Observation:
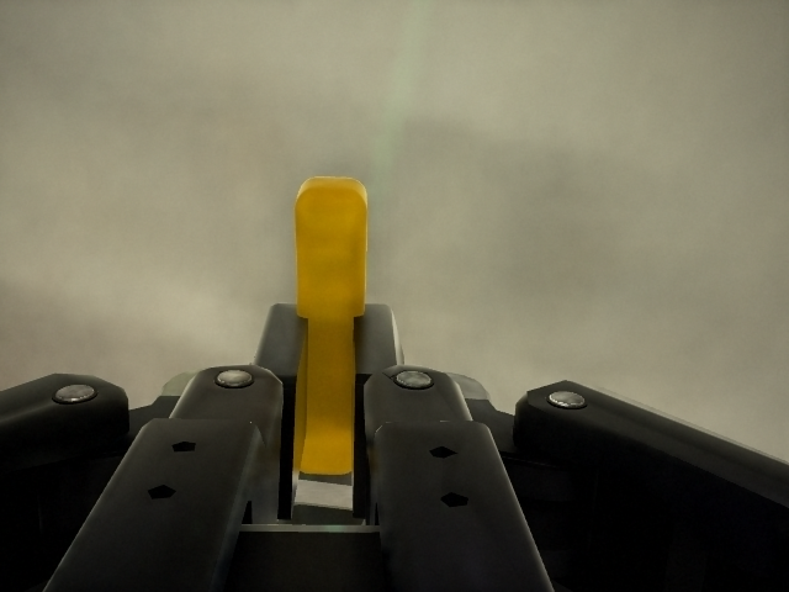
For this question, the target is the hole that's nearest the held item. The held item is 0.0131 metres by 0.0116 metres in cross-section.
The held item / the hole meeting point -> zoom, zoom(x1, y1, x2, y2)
zoom(100, 182, 510, 592)
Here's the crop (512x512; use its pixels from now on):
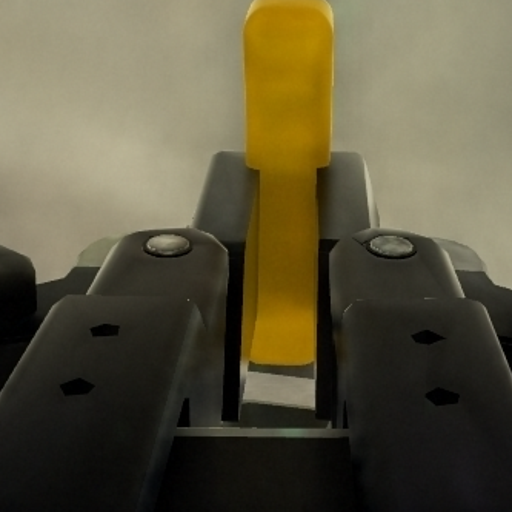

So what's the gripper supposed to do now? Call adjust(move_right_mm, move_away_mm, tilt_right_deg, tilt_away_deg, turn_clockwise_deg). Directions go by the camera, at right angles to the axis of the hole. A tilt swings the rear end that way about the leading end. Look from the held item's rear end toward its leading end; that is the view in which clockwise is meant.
adjust(-1.4, -7.9, 1, 11, 11)

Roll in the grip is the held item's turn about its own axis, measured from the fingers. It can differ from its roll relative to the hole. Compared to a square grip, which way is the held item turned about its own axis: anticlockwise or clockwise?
clockwise

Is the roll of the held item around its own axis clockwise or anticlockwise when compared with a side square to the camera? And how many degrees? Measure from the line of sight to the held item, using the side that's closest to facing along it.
clockwise, 4°

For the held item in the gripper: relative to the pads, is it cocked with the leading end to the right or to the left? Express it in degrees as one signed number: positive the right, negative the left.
0

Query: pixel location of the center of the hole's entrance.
(271, 430)

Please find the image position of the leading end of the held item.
(283, 349)

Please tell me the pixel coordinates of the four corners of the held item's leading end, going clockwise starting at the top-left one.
(253, 326), (320, 328), (316, 374), (244, 371)

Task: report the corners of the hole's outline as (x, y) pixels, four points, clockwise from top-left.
(238, 399), (334, 412), (307, 465), (203, 450)

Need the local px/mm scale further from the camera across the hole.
3.4

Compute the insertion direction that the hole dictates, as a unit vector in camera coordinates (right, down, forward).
[-0.04, 0.97, 0.23]

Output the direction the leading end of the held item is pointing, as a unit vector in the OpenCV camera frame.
[-0.04, 0.91, 0.40]

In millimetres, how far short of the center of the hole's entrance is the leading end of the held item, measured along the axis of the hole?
8.8 mm

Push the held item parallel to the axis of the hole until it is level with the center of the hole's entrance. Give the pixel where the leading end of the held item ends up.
(281, 405)

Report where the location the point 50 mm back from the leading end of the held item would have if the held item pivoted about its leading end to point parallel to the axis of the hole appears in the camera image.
(293, 4)
